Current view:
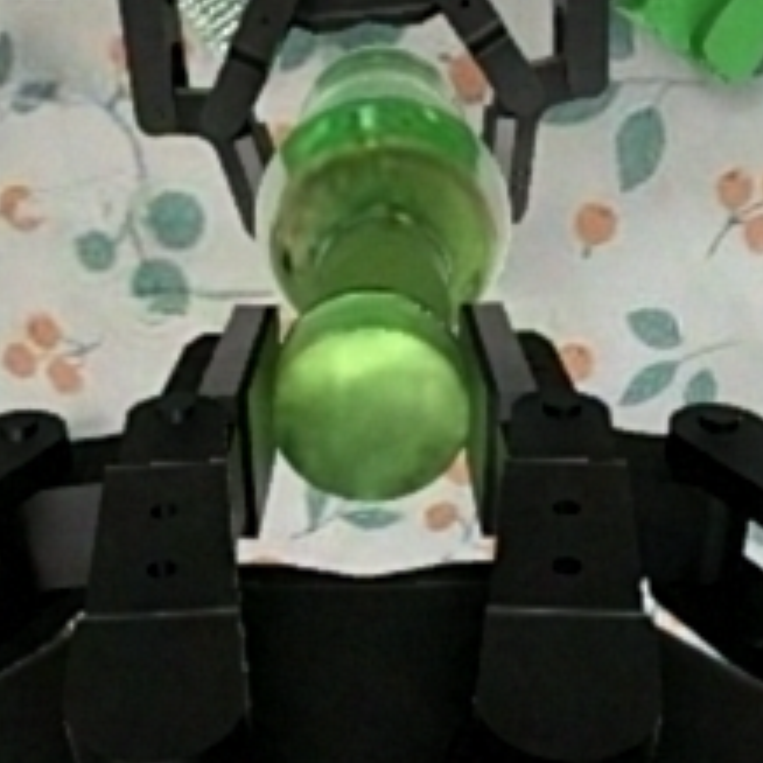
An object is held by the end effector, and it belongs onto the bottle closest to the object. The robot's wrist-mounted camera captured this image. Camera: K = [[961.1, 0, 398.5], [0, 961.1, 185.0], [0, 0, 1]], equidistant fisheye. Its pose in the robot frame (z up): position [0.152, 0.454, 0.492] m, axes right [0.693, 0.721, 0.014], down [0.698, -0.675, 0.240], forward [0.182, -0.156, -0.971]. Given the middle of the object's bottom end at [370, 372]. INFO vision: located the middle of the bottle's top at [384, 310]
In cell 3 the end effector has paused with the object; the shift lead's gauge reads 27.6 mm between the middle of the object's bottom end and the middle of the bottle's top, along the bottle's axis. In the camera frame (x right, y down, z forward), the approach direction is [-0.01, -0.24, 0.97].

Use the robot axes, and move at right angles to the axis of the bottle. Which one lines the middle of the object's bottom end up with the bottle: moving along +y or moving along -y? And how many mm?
2 mm +y
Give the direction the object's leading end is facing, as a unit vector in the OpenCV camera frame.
[-0.03, -0.24, 0.97]
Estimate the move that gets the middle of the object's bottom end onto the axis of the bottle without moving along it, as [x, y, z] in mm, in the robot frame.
[1.5, 1.8, 0.0]
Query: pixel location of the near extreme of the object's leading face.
[371, 285]
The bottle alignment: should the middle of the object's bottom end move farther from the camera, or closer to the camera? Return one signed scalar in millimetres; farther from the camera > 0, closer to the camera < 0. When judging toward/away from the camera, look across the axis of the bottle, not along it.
0
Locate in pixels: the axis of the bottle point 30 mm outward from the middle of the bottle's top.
[384, 377]
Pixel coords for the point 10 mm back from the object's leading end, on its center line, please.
[370, 400]
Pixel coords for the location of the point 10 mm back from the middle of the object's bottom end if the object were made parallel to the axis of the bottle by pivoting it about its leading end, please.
[369, 400]
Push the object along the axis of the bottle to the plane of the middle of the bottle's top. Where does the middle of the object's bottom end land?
[372, 311]
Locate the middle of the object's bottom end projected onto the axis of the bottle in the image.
[384, 371]
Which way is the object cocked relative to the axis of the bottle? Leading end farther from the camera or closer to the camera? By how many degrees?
0°
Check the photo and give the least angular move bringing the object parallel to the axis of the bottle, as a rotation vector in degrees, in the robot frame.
[1, -1, 0]
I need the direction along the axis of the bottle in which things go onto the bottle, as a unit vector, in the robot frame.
[0.00, 0.00, -1.00]
